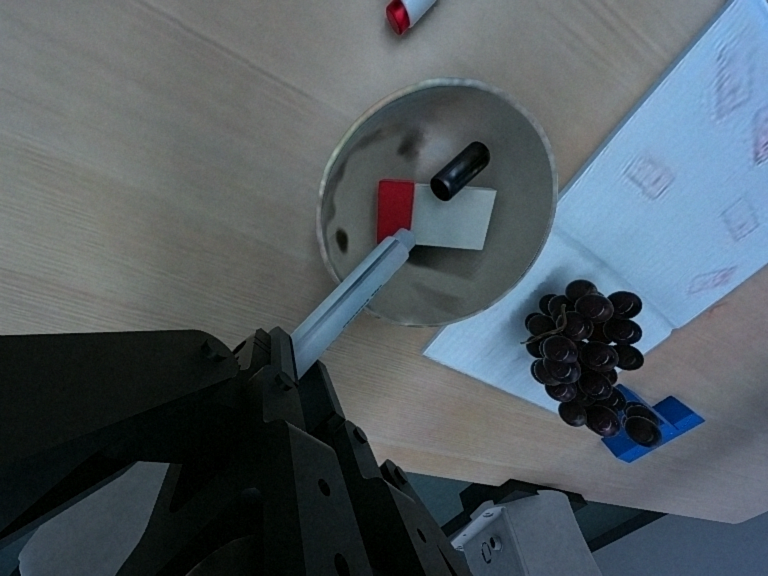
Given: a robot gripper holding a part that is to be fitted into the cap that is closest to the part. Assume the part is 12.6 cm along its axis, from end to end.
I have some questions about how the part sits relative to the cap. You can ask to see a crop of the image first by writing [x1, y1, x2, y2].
[320, 150, 470, 300]
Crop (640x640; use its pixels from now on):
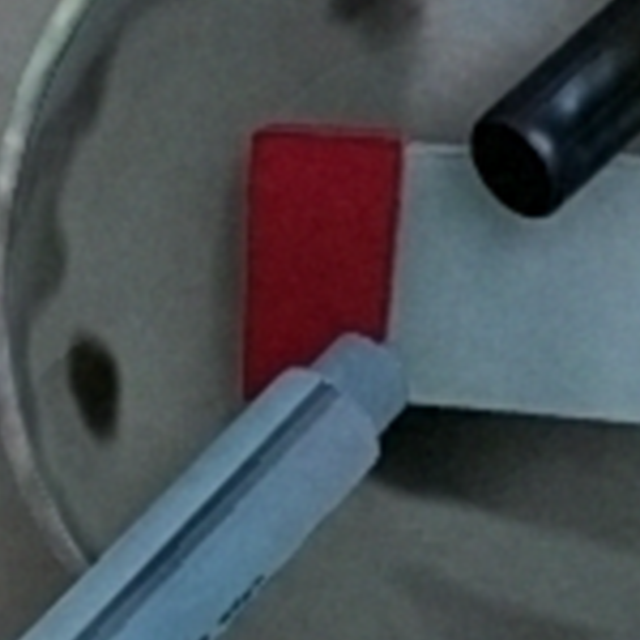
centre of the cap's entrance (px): (510, 171)
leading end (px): (397, 345)
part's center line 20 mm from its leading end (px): (294, 455)
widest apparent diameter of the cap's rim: 105 px
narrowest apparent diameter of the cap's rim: 58 px
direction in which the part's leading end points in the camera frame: [0.63, -0.71, 0.32]

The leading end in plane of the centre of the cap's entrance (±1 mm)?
no
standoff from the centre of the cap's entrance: 25.0 mm
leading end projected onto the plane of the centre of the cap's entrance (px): (539, 213)
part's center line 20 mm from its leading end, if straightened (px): (278, 454)

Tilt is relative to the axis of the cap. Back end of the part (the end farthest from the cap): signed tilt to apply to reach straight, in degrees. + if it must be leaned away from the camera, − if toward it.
12°

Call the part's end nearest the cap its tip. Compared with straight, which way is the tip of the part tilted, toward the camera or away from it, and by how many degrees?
Away from the camera, 12°
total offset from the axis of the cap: 6.3 mm
